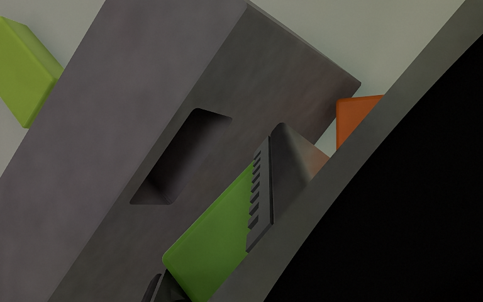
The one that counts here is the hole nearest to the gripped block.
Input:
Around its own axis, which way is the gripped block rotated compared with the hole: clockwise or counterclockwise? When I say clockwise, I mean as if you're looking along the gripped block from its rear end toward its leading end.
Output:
Clockwise
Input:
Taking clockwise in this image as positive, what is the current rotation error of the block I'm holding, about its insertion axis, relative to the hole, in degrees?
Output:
+13°
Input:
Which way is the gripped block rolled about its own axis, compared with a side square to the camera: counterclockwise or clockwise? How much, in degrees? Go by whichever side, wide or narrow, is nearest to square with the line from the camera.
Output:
Counterclockwise, 10°
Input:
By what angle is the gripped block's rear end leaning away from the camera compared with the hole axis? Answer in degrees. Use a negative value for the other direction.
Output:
0
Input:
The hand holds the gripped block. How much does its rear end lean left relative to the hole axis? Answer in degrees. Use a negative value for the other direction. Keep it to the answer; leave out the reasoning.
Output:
+1
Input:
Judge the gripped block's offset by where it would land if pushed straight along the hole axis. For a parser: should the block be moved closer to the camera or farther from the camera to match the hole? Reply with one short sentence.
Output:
It should be moved farther from the camera.
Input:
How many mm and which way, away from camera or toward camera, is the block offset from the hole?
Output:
17.3 mm toward the camera.
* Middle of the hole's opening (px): [182, 160]
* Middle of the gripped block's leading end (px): [228, 209]
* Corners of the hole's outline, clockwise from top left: [194, 106], [234, 118], [172, 204], [127, 204]
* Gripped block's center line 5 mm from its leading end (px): [244, 227]
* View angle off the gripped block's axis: 67°
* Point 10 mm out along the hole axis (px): [206, 186]
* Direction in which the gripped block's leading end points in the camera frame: [-0.63, -0.64, 0.45]
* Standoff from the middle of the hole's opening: 25.5 mm
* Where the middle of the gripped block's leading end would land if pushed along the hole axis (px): [154, 130]
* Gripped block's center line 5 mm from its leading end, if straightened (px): [244, 227]
